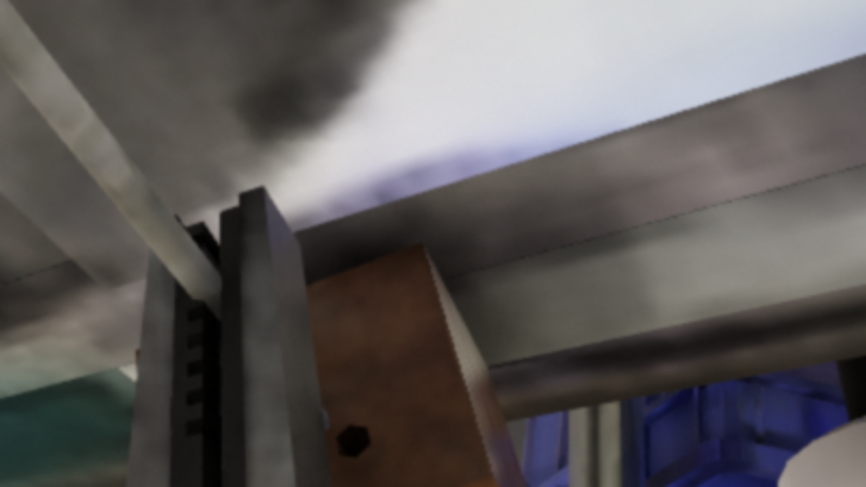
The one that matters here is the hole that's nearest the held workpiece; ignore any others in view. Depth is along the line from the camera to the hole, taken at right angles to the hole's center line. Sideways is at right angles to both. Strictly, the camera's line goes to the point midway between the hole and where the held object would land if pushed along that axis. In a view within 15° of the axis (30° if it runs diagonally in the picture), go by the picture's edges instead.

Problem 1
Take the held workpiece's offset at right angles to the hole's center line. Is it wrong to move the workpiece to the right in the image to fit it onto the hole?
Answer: No
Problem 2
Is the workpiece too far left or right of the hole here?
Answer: left
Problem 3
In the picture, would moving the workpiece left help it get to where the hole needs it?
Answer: No
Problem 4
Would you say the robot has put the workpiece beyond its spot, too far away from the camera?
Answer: Yes
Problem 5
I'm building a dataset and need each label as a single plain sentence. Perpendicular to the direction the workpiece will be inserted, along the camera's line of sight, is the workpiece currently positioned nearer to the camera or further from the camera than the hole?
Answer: It is positioned further from the camera.
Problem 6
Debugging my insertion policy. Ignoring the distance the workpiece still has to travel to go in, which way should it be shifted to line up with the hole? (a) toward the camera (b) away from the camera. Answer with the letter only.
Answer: a
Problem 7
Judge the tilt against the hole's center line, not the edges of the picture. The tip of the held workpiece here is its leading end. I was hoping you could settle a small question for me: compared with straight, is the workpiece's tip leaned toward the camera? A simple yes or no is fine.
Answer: No
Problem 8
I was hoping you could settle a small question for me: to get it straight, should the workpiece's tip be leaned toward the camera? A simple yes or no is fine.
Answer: Yes
